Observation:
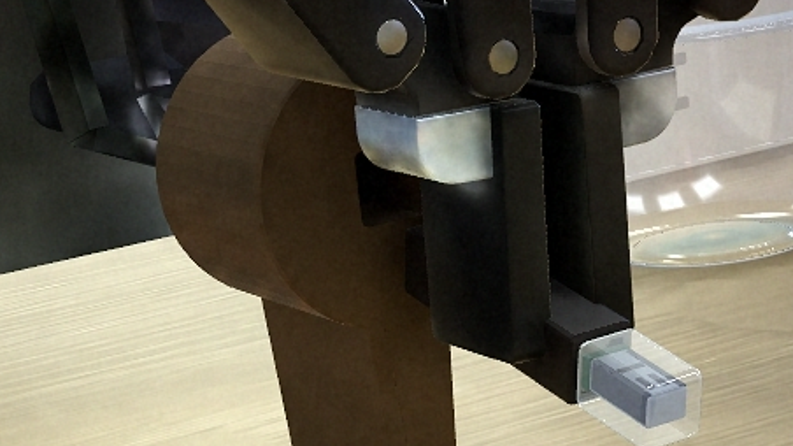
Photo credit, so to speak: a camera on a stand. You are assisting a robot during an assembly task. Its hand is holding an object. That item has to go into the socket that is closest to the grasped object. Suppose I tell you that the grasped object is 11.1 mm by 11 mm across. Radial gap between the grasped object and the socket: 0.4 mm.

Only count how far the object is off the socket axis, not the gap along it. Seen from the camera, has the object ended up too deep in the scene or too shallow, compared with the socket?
Too deep

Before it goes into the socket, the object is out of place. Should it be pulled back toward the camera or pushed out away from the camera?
Pulled back

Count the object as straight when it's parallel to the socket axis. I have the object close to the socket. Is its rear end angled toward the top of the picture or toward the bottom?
Bottom

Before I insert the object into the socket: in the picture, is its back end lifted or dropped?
Dropped

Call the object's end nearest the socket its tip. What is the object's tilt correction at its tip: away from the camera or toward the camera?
The tip needs 9.3° away from the camera.

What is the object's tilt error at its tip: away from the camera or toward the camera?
The tip is off by 9.3° toward the camera.

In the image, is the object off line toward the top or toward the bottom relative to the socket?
Toward the bottom

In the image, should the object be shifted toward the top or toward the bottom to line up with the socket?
Toward the top
